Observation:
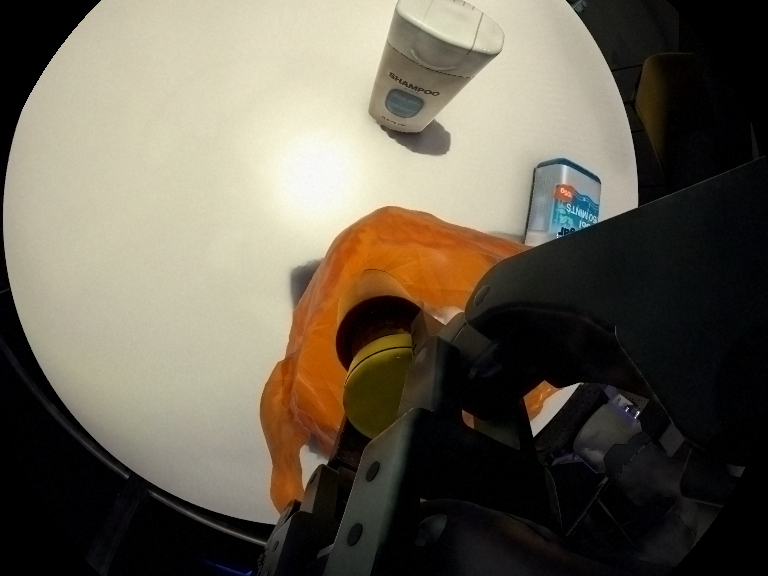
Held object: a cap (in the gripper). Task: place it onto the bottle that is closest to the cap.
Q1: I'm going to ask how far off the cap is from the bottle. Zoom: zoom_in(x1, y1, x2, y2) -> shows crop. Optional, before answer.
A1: zoom_in(280, 300, 460, 480)
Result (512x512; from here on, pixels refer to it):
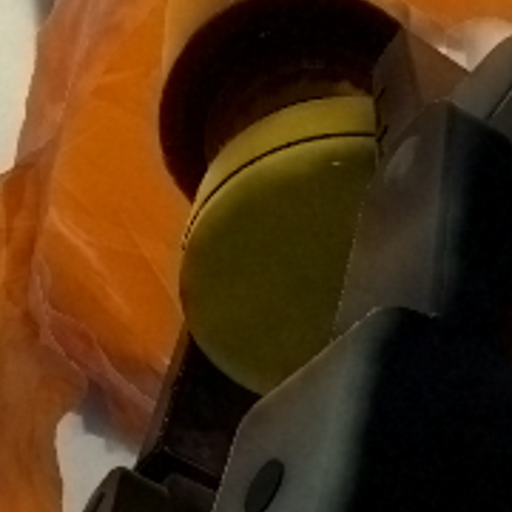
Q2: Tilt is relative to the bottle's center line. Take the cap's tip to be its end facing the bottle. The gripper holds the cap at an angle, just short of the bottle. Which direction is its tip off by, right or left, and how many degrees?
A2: Right, 8 degrees
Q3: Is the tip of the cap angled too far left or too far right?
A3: Too far right
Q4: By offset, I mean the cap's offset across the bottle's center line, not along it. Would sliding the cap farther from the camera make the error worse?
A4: No
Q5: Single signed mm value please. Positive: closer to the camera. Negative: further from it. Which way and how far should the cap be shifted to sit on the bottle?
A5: -2.0
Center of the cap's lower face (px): (343, 233)
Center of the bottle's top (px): (326, 196)
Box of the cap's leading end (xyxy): [192, 97, 492, 344]
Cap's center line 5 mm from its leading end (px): (345, 255)
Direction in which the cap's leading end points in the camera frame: [0.00, -0.25, 0.97]
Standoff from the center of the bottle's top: 13.6 mm
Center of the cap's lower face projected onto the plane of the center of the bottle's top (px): (325, 184)
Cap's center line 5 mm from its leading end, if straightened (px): (351, 254)
